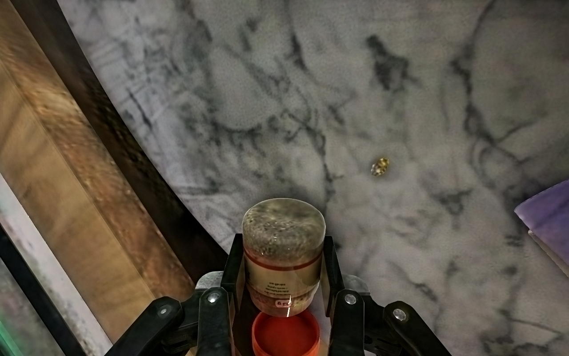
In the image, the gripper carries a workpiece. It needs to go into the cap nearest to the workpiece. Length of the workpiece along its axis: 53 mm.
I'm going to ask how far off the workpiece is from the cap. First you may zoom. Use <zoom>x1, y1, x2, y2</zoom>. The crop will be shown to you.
<zoom>170, 106, 420, 356</zoom>
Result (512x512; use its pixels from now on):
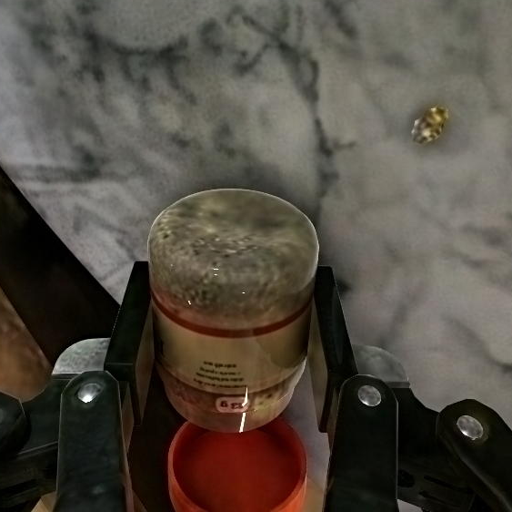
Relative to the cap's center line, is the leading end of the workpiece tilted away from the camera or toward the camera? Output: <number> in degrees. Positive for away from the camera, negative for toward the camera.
7
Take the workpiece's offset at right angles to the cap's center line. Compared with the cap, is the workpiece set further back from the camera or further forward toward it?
Further back
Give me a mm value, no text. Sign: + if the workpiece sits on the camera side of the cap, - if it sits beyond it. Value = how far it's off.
-3.1
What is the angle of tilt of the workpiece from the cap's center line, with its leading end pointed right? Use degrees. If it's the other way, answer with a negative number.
-1
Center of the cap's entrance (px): (237, 454)
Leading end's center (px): (229, 372)
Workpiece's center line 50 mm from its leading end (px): (234, 231)
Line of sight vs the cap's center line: 43°
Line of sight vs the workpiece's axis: 43°
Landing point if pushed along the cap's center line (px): (228, 446)
